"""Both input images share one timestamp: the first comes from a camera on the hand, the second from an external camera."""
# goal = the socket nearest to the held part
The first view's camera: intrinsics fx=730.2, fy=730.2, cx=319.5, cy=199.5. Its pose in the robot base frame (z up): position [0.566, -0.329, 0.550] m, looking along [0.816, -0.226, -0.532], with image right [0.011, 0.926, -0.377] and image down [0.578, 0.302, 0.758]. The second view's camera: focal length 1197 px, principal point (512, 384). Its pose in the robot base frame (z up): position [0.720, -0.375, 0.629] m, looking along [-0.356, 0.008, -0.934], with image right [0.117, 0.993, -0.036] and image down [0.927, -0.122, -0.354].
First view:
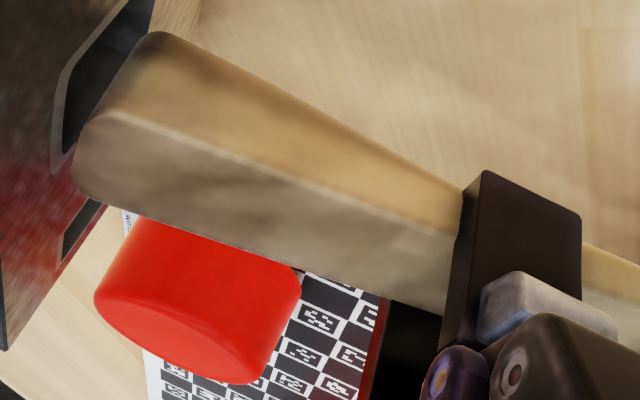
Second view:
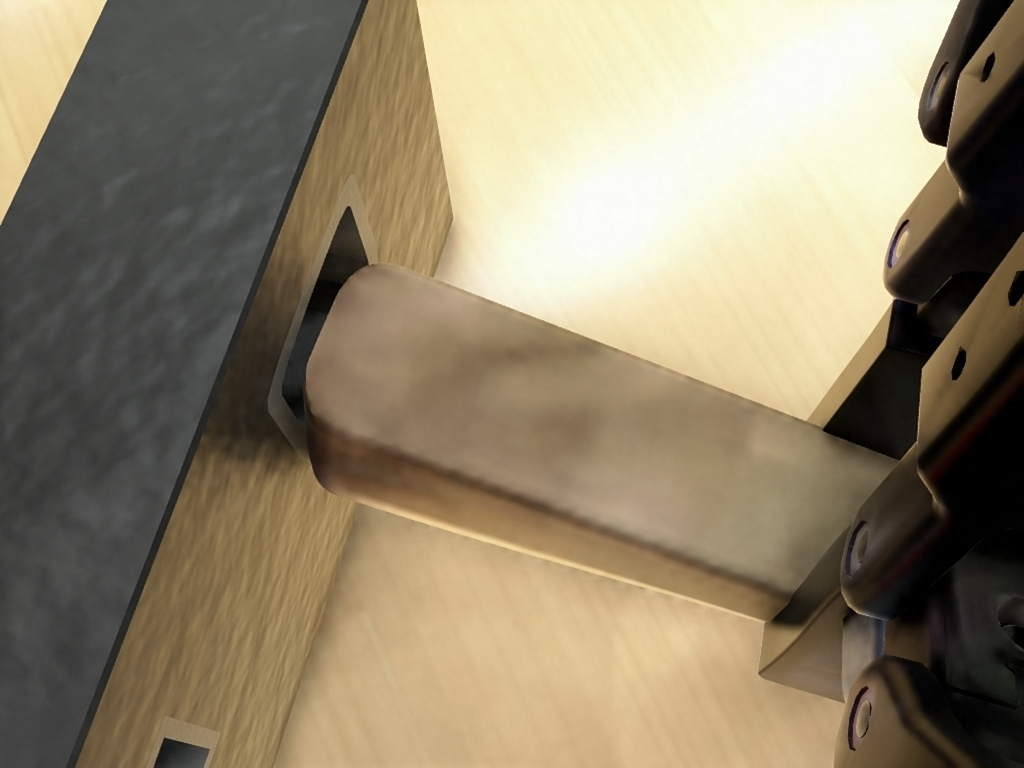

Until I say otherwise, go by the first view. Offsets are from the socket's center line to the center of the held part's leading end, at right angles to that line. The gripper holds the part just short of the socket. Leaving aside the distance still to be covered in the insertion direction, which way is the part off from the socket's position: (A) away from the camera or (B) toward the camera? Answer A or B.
A

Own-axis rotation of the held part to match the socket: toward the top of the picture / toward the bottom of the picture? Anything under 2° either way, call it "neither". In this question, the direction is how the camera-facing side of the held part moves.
down

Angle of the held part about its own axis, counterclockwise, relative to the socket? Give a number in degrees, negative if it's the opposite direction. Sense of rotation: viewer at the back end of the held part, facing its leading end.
-10

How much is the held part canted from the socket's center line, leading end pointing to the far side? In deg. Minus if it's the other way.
-3

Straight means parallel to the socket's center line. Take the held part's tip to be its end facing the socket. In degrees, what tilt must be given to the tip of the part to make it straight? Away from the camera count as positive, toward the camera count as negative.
+3°

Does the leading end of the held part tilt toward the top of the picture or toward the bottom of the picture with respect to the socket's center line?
down

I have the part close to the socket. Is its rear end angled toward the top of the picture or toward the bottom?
Top
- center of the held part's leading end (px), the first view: (104, 98)
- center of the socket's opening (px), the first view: (110, 63)
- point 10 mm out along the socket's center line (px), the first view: (163, 93)
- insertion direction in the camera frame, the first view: [-0.86, -0.50, -0.10]
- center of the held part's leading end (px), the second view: (321, 375)
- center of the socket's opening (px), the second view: (333, 334)
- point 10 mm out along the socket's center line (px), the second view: (403, 351)
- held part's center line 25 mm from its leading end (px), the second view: (503, 428)
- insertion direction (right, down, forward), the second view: [-0.96, -0.24, 0.13]
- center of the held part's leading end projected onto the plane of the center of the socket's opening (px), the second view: (313, 373)
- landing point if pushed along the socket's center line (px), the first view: (99, 95)

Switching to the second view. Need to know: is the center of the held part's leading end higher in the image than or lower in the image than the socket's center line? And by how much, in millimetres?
5.7 mm lower

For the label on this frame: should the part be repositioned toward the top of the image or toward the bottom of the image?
Top
